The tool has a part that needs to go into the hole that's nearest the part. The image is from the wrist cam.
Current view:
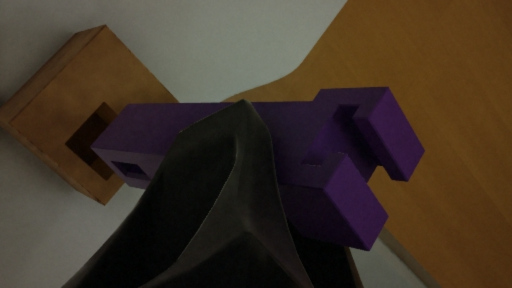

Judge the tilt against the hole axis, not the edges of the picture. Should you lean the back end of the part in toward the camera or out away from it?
toward
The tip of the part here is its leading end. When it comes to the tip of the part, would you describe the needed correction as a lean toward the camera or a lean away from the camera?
Away
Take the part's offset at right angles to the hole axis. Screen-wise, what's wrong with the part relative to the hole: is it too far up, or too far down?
It's too far up on the screen.
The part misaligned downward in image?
No
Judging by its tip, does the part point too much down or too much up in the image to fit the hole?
down
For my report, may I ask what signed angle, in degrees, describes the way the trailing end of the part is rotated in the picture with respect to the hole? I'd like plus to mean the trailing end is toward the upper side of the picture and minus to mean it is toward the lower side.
+4°
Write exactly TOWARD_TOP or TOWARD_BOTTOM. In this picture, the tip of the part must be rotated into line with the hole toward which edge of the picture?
TOWARD_TOP
